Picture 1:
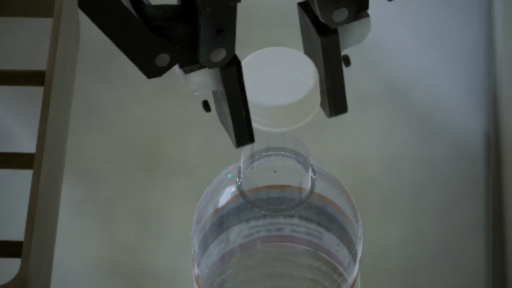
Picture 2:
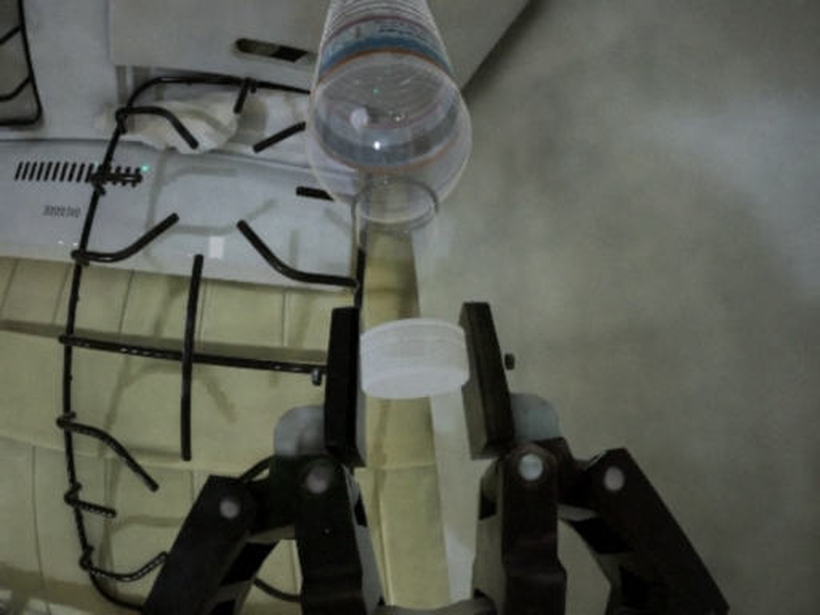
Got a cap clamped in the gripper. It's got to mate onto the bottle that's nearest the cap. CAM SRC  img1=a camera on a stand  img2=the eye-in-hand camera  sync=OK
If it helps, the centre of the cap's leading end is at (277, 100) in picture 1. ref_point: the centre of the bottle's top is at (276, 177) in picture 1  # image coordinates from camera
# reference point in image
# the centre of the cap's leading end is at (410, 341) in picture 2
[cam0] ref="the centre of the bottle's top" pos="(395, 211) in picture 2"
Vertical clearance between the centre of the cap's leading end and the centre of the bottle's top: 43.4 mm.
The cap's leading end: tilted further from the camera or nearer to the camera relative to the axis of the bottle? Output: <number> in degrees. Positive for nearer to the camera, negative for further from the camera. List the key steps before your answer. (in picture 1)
If it were straight, the cap would be seen about 38° from end-on
It's seen about 42° from end-on
Its back end leans 42 - 38 = 4° further from the camera, so its leading end points nearer to the camera
Answer: 4
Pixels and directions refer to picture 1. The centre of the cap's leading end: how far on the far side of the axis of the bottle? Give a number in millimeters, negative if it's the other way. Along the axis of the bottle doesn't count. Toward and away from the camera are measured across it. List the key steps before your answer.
Picture 1: leading end at (277, 100), bottle at (276, 177)
Picture 2: leading end at (410, 341), bottle at (395, 211)
Let g be the gap along the axis, d the offset away from picture 1's camera, and s the offset to the right in picture 1
s ≈ 0.7 mm
In picture 1 it looks 25.8 mm out along the axis: 0.59 g + 0.81 d = 25.8
In picture 2 it looks 33.8 mm out along the axis: 0.78 g - 0.58 d + 0.25 s = 33.8
Solving: g = 43.3 mm, d = 0.3 mm
Answer: 0.3
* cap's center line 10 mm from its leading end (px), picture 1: (277, 80)
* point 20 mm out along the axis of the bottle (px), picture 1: (276, 143)
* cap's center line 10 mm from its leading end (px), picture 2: (414, 378)
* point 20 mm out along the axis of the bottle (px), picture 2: (400, 264)
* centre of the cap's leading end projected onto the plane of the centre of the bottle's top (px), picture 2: (397, 210)
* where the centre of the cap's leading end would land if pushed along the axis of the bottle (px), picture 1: (278, 176)
